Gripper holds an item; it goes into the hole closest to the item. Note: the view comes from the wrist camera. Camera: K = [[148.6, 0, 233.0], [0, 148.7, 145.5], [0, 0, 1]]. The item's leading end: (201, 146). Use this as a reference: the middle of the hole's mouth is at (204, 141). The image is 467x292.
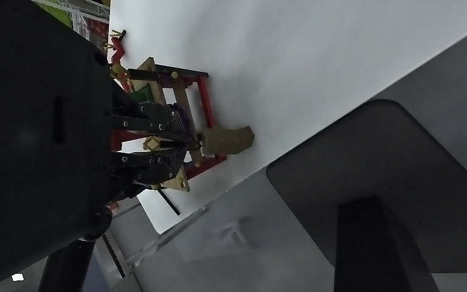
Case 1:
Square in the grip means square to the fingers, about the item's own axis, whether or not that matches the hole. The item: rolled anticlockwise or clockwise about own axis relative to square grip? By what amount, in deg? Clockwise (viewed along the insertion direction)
Unclear from this view: somewhere between 2.0 degrees clockwise and 44.0 degrees anticlockwise. I'd look again from closer, or from another side.

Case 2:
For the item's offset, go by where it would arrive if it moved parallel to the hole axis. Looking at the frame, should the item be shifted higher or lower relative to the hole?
Higher

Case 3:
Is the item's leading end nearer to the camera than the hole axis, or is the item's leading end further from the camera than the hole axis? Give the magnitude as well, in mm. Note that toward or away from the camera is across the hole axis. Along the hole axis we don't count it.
Unclear from this view: somewhere between 10.0 mm nearer and 20.0 mm further. I'd look again from closer, or from another side.

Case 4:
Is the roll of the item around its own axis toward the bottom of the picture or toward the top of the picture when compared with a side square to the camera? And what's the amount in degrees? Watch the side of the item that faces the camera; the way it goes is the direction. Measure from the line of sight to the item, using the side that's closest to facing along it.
Hard to tell from this view: somewhere between 40.0 degrees up and 6.0 degrees down. I'd look again from closer, or from another side.
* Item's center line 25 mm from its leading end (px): (184, 145)
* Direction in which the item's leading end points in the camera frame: [0.85, 0.03, 0.53]
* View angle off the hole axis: 78.3 degrees
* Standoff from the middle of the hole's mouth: 3.2 mm
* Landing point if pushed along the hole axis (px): (204, 146)
